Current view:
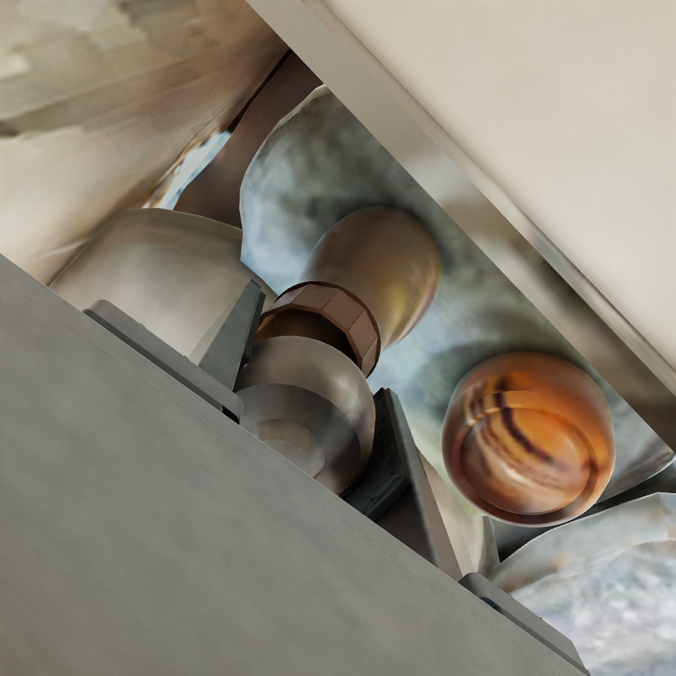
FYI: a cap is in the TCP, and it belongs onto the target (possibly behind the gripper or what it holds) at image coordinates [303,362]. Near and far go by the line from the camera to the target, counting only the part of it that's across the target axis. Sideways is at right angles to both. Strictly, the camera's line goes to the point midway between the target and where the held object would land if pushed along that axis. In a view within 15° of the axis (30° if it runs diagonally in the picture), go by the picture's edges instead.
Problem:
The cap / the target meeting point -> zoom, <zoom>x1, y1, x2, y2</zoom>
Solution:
<zoom>150, 240, 440, 530</zoom>
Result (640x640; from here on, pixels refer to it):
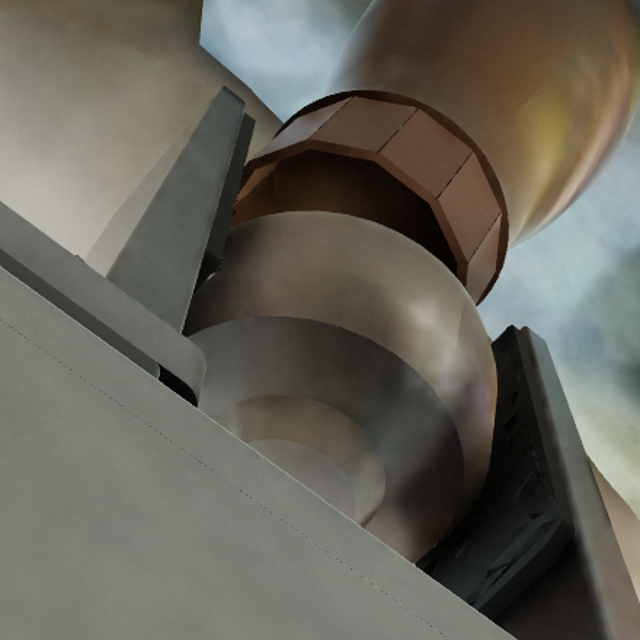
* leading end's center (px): (323, 358)
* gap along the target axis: 20.2 mm
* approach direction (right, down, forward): [0.30, -0.39, 0.87]
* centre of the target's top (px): (337, 269)
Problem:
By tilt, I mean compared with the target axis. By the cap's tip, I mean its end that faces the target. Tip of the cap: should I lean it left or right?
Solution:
Right.
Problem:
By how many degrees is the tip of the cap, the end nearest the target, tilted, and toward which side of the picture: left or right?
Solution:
11.9° to the left
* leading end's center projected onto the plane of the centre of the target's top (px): (378, 285)
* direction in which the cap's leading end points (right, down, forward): [0.11, -0.48, 0.87]
